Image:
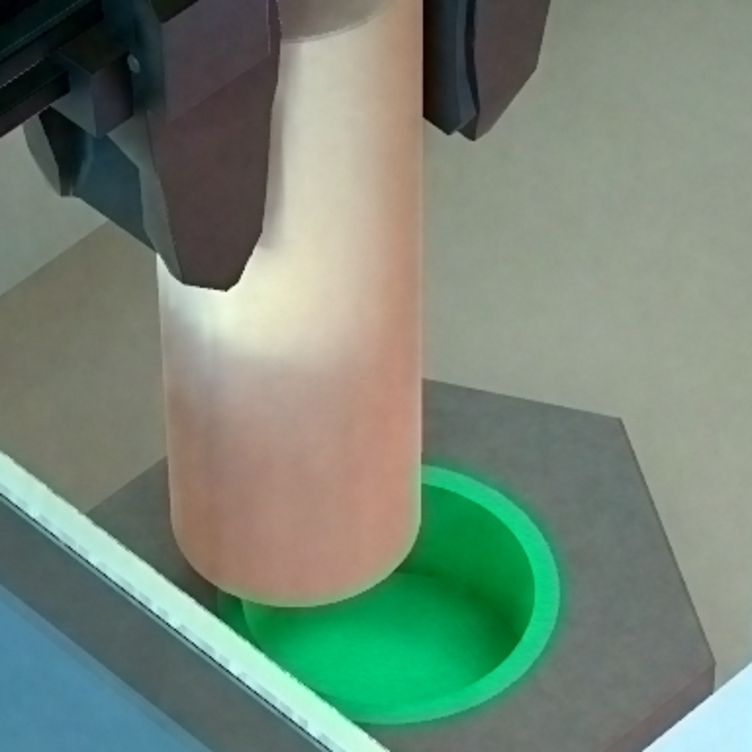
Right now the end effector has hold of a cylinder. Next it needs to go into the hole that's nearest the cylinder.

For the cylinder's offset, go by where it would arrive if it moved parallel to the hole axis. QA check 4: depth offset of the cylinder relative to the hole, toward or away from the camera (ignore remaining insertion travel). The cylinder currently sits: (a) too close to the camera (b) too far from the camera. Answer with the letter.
b
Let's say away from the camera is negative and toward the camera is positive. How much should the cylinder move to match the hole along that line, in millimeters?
+0.8 mm
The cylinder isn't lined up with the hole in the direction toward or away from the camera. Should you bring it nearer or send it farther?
Nearer
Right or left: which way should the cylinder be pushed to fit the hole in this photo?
It should be pushed to the right.
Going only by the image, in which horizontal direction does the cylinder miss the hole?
Leftward
